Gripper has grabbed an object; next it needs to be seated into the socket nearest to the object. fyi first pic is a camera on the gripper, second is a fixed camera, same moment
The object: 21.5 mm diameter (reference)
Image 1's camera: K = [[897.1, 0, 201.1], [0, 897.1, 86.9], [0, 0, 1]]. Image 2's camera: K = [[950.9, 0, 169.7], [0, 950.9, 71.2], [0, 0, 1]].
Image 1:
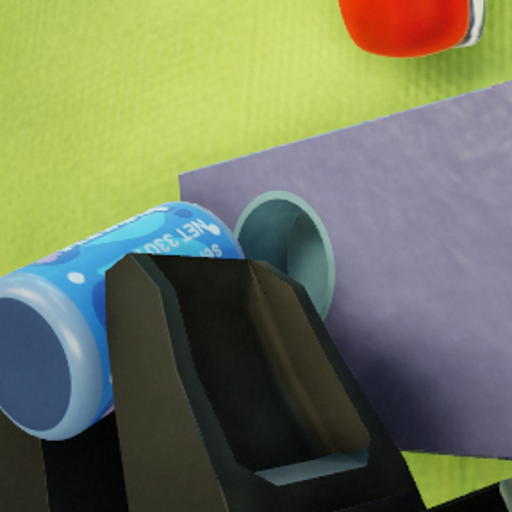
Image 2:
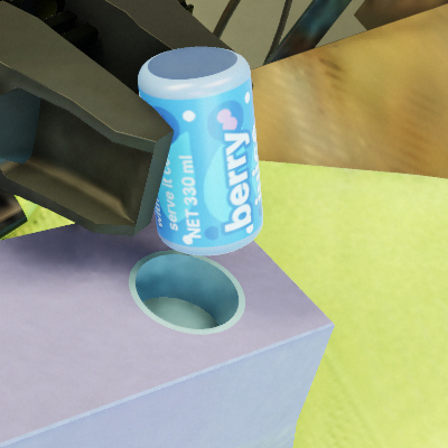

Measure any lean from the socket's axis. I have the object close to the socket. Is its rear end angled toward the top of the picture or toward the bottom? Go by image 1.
Bottom
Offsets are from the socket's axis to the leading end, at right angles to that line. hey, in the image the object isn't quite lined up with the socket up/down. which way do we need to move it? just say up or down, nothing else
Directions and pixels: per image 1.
down
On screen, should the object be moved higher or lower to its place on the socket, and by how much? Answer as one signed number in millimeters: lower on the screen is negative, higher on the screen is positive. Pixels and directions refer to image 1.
-1.5 mm
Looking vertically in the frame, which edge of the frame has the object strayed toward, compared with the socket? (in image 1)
The top edge
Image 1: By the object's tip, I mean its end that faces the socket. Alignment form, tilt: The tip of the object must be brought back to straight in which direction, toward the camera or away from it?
The tip must be brought back 12° toward the camera.
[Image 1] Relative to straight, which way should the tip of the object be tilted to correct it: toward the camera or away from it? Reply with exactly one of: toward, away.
toward
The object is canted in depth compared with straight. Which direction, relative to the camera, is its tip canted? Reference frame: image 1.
Away from the camera
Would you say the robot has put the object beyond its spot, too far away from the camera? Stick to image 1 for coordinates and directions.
Yes
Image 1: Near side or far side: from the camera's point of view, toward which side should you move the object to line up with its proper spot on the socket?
Near side
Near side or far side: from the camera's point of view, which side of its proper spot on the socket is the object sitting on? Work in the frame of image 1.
Far side
